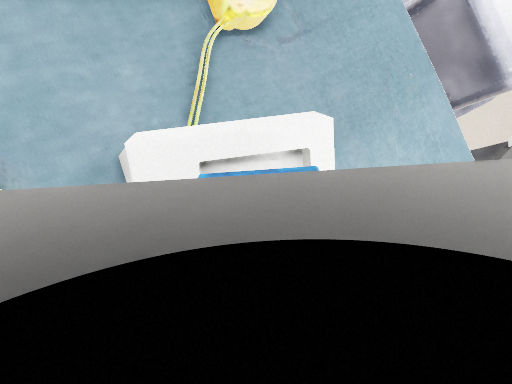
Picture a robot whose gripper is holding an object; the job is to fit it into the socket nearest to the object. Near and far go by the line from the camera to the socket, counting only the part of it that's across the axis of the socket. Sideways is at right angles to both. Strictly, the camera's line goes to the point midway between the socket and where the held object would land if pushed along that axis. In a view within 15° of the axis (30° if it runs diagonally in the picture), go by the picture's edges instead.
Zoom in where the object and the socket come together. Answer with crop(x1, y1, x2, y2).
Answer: crop(140, 100, 360, 320)
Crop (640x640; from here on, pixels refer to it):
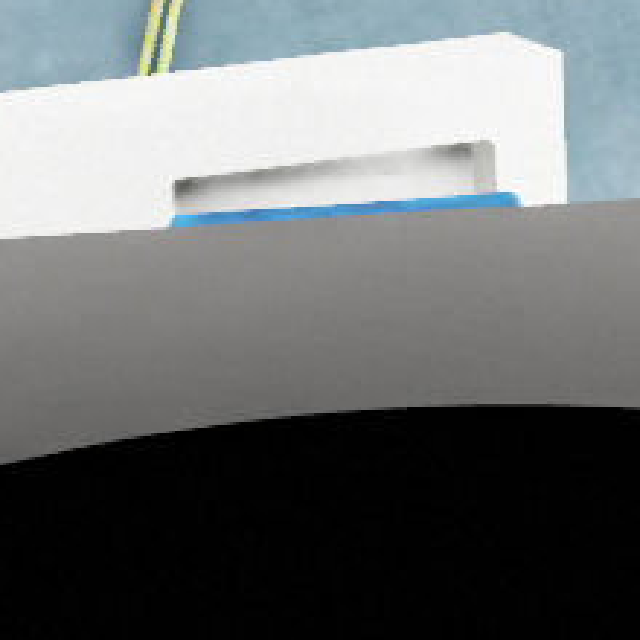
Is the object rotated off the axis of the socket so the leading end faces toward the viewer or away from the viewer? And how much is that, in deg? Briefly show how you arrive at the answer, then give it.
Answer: Leading end at (355, 351)
10 mm back along its center line: (356, 381)
If it were straight, that would be at (364, 371)
The difference has a component of 6.5 px away from the viewer
At about 5.0 px/mm, that's 6.5 / 5.0 = 1.3 mm
Its rear end leans asin(1.3 / 10) = 7° that way, so its leading end points toward the viewer
So: toward, 7°
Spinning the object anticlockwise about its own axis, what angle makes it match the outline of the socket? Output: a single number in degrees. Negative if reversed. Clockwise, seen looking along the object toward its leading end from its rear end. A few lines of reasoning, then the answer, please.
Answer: Across its leading end, its midline runs from (192, 361) to (520, 340)
Matched to the socket, that would run from (192, 362) to (520, 339)
So it's rolled about 0°
So: 0
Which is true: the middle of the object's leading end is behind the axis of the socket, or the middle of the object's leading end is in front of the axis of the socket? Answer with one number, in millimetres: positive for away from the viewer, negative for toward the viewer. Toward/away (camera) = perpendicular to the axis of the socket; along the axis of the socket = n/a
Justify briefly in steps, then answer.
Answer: Leading end at (355, 351), socket at (349, 312)
Gap along the axis ≈ 12.4 mm
Pushed straight in, it lands at (345, 327)
Its miss has a component of 12.5 px away from the viewer
Scale that way ≈ 4.61 px/mm
Offset = 12.5 / 4.61 = 2.7 mm
So: 2.7
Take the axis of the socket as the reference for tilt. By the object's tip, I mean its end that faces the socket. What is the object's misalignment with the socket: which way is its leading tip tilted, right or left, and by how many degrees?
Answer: Right, 12 degrees
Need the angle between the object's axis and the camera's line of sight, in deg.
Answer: 34°
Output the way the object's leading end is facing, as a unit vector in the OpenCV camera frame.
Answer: [0.00, -0.49, 0.87]
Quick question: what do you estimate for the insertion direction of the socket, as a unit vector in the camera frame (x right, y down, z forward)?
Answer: [-0.14, -0.30, 0.94]
